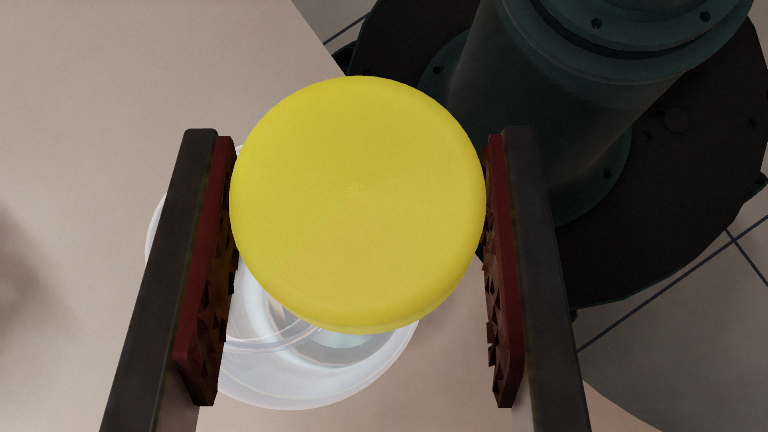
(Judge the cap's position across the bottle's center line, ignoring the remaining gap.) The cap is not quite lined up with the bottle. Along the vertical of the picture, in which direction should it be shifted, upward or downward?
Downward

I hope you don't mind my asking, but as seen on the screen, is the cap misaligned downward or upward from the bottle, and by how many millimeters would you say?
Upward, 5.1 mm

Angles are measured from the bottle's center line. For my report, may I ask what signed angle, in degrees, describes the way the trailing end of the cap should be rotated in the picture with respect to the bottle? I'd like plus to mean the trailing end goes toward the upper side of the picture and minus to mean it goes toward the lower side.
-4.5°

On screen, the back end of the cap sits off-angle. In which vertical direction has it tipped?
Up

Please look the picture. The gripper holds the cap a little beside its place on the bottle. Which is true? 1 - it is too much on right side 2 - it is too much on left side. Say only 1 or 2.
1

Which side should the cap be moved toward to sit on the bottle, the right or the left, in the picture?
left

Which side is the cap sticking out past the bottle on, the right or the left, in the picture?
right
